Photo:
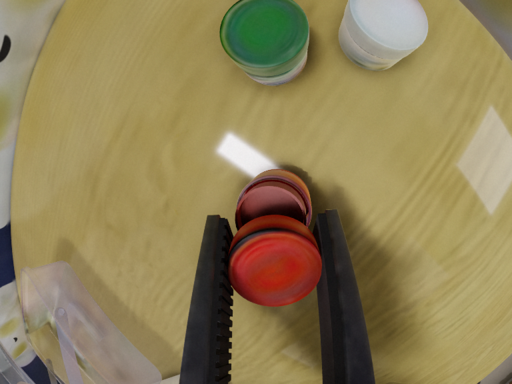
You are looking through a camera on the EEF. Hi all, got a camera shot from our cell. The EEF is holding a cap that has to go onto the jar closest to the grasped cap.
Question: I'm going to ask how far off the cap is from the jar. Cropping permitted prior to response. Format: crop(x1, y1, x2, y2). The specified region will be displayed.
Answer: crop(180, 160, 360, 340)
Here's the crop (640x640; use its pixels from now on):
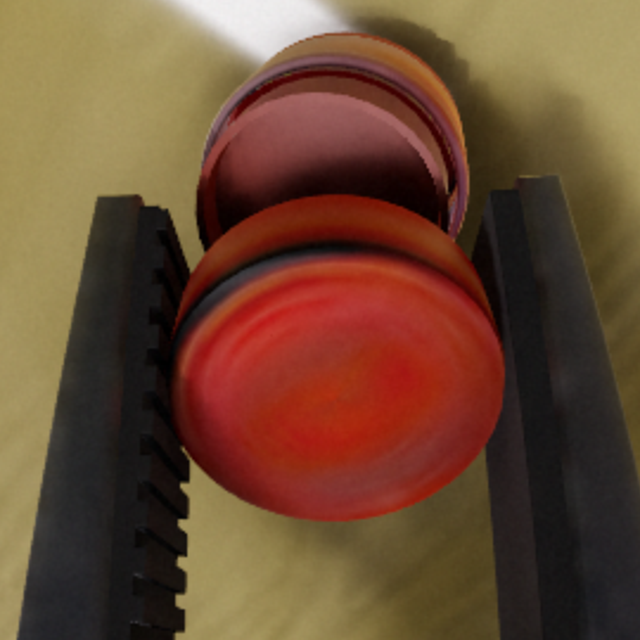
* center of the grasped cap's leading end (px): [333, 338]
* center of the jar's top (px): [320, 218]
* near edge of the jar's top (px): [353, 96]
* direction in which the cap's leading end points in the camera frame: [0.05, -0.28, 0.96]
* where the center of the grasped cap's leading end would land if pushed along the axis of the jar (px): [338, 317]
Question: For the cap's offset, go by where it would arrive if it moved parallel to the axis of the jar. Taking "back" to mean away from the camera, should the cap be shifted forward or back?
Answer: forward
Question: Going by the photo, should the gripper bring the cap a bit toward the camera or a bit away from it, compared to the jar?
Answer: A bit toward the camera, 10.9 mm.
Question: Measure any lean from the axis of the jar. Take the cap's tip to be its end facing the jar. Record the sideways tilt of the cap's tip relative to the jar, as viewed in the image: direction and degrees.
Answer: Left, 8°
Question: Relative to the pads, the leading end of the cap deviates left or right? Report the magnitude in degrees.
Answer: 0°
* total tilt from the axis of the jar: 8°
